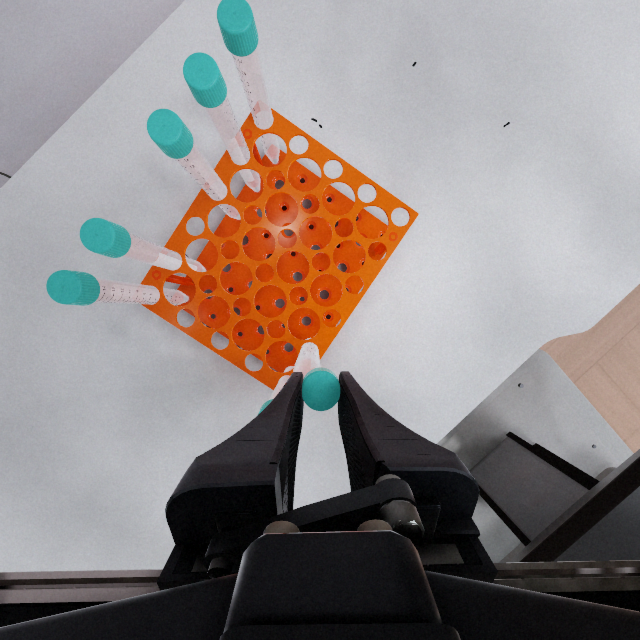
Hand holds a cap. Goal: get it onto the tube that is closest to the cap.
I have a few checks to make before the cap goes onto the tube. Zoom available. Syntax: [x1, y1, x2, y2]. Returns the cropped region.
[270, 340, 370, 440]
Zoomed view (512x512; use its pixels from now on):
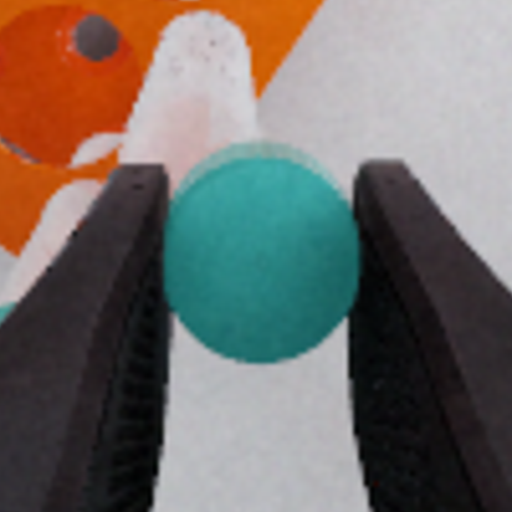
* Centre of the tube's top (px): (189, 161)
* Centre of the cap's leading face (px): (259, 238)
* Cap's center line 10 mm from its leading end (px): (260, 260)
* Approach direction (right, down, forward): [-0.02, -0.05, 1.00]
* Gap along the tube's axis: 10.7 mm
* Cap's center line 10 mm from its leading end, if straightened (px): (261, 276)
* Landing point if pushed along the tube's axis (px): (257, 205)

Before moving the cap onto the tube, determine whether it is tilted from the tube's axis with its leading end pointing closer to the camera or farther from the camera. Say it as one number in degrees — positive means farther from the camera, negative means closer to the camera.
9

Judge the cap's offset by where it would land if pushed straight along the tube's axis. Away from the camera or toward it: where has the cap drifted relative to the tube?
Away from it

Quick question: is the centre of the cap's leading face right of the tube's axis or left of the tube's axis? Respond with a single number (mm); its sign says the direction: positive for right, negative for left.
8.4

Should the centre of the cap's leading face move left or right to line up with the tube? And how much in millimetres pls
Left, 8.4 mm
